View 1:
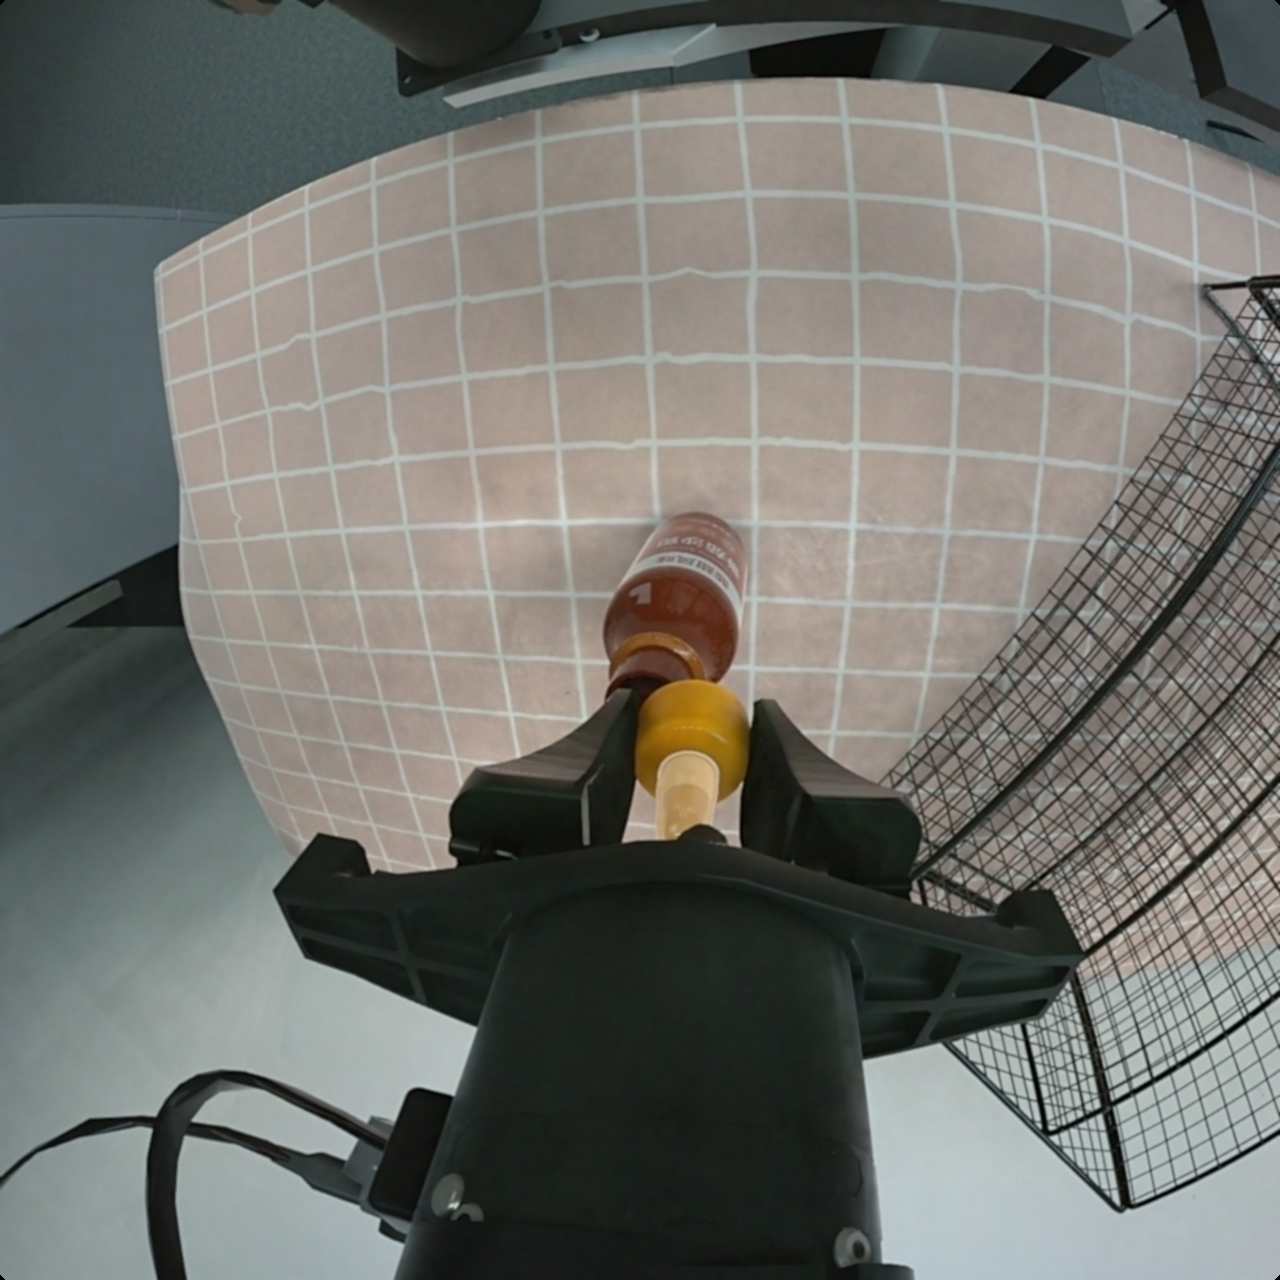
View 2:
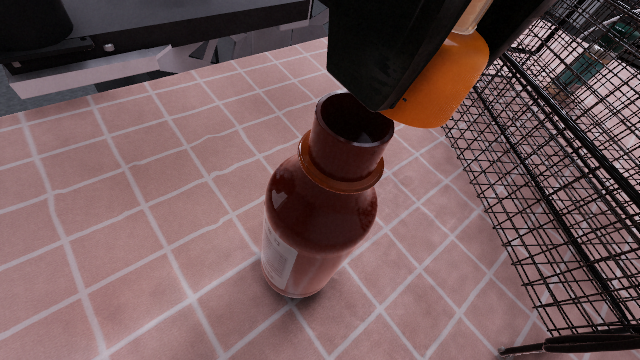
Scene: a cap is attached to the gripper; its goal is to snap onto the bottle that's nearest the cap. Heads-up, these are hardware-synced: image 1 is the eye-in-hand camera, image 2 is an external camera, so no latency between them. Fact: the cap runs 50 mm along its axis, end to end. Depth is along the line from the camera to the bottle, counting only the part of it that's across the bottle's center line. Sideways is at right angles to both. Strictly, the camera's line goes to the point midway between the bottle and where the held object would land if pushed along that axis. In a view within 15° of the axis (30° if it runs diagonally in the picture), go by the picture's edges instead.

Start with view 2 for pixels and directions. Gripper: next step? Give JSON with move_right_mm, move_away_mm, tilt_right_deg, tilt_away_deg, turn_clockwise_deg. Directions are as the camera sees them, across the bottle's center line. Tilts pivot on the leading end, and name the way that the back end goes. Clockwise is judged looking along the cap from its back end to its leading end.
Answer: {"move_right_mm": -9.5, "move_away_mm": -12.0, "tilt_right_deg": -3, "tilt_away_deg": -4, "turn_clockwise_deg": 0}
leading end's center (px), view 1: (693, 728)
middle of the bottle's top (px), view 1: (644, 707)
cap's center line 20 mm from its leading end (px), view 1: (690, 771)
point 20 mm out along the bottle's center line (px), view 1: (630, 746)
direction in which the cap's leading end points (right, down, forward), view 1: [0.11, -0.44, 0.89]
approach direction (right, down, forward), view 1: [0.19, -0.42, 0.88]
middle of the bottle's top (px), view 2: (356, 116)
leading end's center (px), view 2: (401, 93)
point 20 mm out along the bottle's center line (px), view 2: (381, 53)
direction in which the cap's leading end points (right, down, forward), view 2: [-0.27, 0.59, 0.76]
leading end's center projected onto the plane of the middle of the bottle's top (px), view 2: (394, 107)
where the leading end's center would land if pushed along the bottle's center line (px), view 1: (695, 718)
